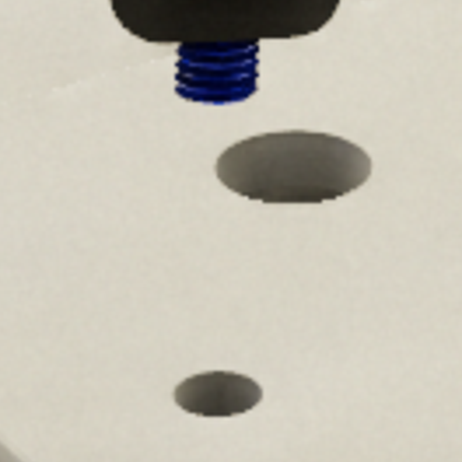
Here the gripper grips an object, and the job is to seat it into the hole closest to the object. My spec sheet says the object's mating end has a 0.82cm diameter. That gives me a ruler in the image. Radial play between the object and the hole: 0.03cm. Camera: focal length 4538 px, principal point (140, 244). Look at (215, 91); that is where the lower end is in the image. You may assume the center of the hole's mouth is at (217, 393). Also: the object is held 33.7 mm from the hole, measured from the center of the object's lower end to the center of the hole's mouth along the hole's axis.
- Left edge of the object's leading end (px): (173, 89)

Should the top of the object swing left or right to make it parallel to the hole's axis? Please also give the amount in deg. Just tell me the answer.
Left, 4°

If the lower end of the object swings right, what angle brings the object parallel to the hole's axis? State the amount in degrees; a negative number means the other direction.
4
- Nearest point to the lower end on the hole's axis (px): (211, 95)

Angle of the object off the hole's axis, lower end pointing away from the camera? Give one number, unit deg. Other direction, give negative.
-7

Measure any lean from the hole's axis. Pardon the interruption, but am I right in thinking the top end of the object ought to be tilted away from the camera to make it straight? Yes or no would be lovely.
No
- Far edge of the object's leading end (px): (215, 76)
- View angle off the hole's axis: 59°

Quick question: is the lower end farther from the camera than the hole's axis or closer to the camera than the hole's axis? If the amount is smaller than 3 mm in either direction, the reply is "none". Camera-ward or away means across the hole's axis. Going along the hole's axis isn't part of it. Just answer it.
none
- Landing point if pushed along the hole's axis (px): (222, 388)
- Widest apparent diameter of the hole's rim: 88 px
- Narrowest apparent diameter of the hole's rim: 45 px
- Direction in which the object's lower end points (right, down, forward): [-0.04, 0.93, 0.37]
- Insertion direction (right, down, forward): [0.03, 0.88, 0.48]
